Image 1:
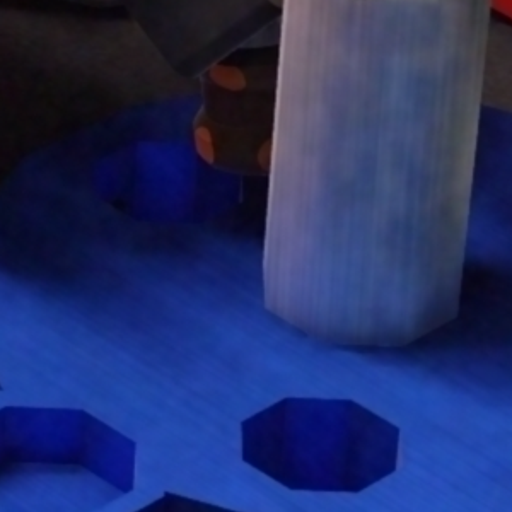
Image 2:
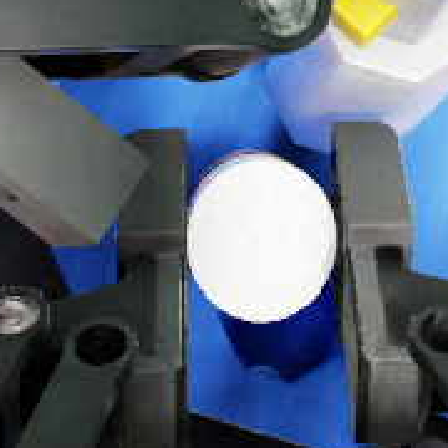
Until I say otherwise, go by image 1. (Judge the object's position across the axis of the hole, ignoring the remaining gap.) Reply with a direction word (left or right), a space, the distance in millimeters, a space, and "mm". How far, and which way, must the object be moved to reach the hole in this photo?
left 12.2 mm
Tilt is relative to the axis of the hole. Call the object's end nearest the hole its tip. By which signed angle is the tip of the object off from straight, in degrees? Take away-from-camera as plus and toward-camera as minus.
-6°
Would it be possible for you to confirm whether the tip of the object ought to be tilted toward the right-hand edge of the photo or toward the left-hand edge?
It ought to be tilted toward the left-hand edge.
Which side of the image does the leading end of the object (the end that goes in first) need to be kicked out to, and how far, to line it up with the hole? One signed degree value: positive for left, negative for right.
9°
